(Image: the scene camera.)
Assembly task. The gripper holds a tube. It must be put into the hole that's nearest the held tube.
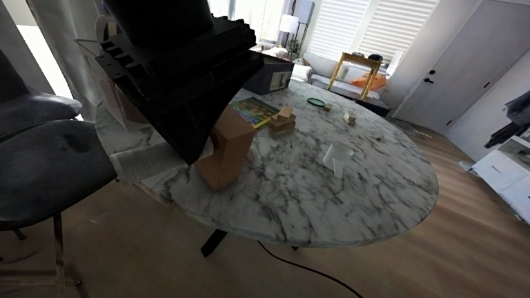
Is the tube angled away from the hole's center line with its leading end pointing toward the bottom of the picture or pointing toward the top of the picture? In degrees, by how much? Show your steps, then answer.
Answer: Leading end at [207, 143]
50 mm back along its center line: [159, 158]
If it were straight, that would be at [160, 159]
The difference has a component of 1.6 px toward the top of the picture
At about 1.05 px/mm, that's 1.6 / 1.05 = 1.5 mm
Its back end leans asin(1.5 / 50) = 2° that way, so its leading end points toward the bottom of the picture
Answer: Down, 2°
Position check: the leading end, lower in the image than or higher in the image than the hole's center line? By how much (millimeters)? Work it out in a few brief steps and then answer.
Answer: Leading end at [207, 143], hole at [211, 140]
Gap along the axis ≈ 6.2 mm
Pushed straight in, it lands at [211, 142]
Its miss has a component of 1.9 px toward the bottom of the picture
Scale that way ≈ 0.84 px/mm
Offset = 1.9 / 0.84 = 2.3 mm
Answer: Lower, 2.3 mm
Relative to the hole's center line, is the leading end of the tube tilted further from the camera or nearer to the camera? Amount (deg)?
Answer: 0°
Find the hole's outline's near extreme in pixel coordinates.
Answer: [217, 138]
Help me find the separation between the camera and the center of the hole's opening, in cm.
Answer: 19.9 cm
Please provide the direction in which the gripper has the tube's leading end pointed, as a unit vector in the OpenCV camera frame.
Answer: [0.67, -0.30, 0.68]
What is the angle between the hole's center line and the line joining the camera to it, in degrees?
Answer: 64°
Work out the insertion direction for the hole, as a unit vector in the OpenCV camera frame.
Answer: [0.66, -0.33, 0.67]
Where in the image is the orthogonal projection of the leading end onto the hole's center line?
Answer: [206, 141]
